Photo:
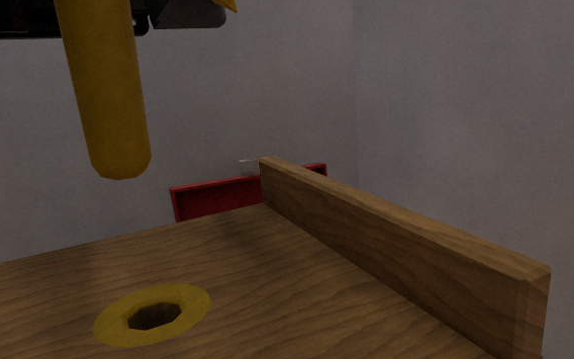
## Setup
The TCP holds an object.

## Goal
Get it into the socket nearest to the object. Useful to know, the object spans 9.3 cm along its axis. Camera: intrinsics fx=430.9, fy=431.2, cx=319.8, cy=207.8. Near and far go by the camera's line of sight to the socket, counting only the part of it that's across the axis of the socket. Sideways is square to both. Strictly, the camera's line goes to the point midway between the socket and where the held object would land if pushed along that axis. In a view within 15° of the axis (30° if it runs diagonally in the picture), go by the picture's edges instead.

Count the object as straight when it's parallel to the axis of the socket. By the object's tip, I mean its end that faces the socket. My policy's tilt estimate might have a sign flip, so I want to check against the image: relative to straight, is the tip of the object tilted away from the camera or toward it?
The tip is tilted away from the camera.

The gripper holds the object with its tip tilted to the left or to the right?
The tip is tilted to the left.

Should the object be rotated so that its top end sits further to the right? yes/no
no

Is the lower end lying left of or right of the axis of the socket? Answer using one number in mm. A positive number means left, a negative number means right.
0

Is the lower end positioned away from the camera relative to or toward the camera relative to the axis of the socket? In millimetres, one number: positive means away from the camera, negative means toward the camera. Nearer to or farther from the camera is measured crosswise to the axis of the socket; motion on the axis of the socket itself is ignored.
-3
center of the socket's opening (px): [153, 311]
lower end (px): [123, 170]
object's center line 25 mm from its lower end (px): [96, 27]
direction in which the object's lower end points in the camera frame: [-0.08, 0.84, 0.53]
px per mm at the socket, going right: 5.0
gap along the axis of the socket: 32 mm
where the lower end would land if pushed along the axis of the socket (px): [156, 317]
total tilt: 15 degrees
